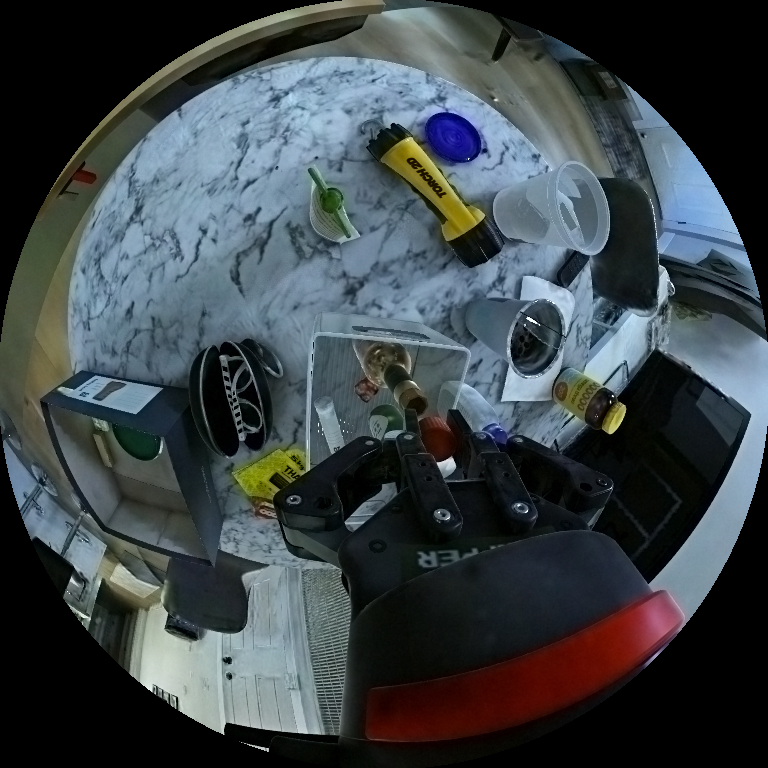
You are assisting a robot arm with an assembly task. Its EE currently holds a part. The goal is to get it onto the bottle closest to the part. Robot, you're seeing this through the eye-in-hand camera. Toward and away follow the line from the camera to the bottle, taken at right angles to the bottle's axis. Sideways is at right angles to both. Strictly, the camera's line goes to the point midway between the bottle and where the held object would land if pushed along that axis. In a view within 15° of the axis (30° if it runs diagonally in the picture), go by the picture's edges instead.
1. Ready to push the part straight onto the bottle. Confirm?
Not yet. Tilt the part's rear end 5 degrees to the right and 16 degrees away from the viewer, pivoting on its leading end. Move the part 2 mm to the right. Then push it straight on.
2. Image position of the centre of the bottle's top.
(416, 406)
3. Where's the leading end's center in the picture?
(431, 433)
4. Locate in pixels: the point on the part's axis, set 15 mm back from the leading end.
(435, 443)
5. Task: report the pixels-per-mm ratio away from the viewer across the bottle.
1.1
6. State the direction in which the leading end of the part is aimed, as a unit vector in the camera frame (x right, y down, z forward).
[-0.01, -0.25, 0.97]
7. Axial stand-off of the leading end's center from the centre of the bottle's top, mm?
32 mm
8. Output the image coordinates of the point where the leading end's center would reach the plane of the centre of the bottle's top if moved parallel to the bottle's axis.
(414, 407)
